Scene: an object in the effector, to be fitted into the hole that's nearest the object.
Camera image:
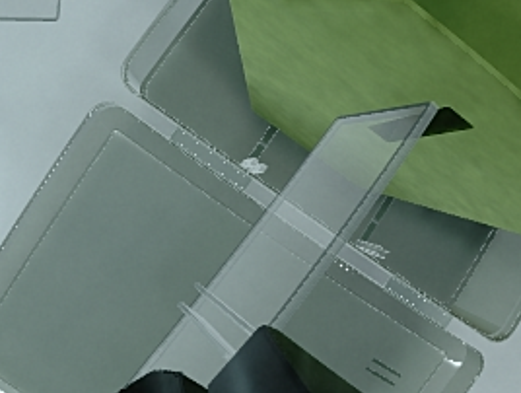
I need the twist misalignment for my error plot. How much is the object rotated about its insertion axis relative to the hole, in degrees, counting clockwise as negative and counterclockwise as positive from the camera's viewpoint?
-8°
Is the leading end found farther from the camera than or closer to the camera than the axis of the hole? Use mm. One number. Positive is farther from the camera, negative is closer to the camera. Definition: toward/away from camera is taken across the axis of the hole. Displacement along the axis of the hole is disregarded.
-7
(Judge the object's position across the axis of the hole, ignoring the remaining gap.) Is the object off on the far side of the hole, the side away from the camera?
No
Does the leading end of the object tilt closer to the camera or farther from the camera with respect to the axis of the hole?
farther
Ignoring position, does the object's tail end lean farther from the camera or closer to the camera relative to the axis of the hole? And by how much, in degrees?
6° closer
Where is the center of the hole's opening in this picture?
(413, 127)
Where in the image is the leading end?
(381, 112)
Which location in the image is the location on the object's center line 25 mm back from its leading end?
(312, 206)
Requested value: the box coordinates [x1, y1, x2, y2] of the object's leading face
[336, 100, 440, 122]
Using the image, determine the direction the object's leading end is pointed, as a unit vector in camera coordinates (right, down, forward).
[0.61, -0.76, 0.23]
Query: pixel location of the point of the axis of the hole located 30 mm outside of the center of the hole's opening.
(341, 240)
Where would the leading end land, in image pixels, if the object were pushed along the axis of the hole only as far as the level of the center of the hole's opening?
(389, 100)
